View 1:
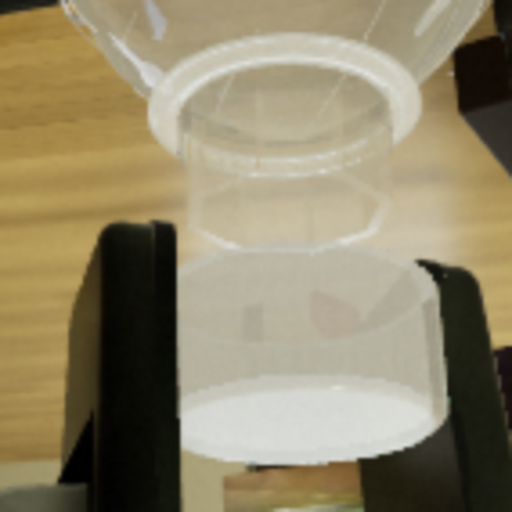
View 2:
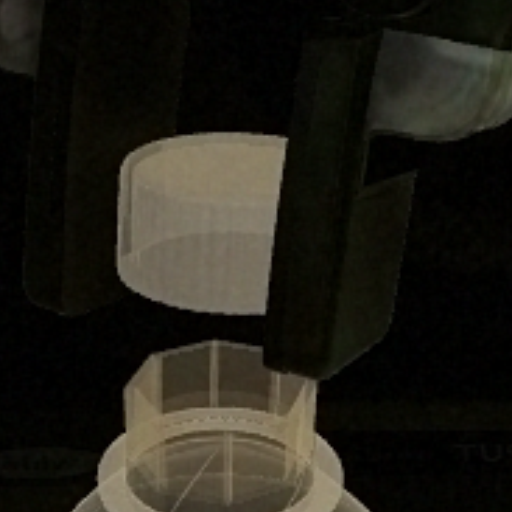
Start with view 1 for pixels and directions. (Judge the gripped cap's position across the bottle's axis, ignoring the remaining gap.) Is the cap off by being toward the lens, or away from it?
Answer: Toward the lens, 6.7 mm.
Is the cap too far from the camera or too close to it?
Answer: Too close to the camera, by 6.7 mm.
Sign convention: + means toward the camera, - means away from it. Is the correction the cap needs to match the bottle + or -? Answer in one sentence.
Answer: The correction is -.
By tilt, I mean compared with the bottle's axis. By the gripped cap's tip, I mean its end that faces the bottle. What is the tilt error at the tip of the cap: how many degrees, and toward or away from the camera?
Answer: 2° away from the camera
